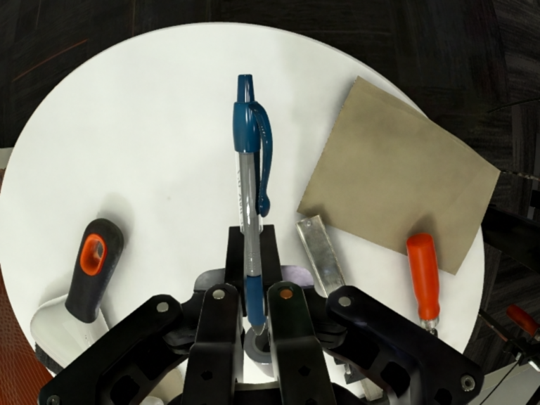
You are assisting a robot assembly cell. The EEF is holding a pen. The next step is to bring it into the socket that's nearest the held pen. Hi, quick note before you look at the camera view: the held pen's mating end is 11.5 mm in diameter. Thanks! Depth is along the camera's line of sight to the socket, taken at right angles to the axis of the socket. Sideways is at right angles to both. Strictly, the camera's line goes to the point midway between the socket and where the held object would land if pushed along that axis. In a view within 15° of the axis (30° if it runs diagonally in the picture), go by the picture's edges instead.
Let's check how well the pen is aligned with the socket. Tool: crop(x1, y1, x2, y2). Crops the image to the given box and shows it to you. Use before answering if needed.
crop(200, 270, 300, 370)
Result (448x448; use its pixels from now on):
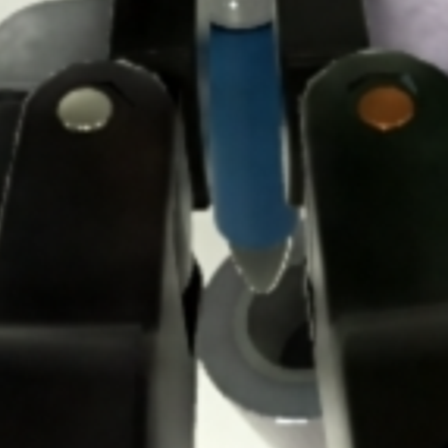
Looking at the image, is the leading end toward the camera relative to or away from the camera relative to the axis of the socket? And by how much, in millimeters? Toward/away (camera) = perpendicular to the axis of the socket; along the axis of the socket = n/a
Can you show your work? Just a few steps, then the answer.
Leading end at (261, 282), socket at (304, 315)
Gap along the axis ≈ 8.1 mm
Pushed straight in, it lands at (276, 305)
Its miss has a component of 23.2 px away from the camera
Scale that way ≈ 5.98 px/mm
Offset = 23.2 / 5.98 = 3.9 mm
Final answer: 3.9 mm away
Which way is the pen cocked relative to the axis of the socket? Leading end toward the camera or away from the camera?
Toward
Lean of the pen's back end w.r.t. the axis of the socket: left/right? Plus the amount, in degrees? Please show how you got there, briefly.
Leading end at (261, 282)
50 mm back along its center line: (246, 27)
If it were straight, that would be at (140, 86)
The difference has a component of 121.6 px right
At about 8.98 px/mm, that's 121.6 / 8.98 = 13.5 mm
Its back end leans asin(13.5 / 50) = 16° that way, so its leading end points left
Final answer: 16 deg right
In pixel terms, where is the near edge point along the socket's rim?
(334, 360)
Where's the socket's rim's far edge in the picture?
(277, 272)
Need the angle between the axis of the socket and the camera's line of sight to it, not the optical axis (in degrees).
28
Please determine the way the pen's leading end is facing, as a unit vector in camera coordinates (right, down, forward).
[0.01, 0.89, 0.46]
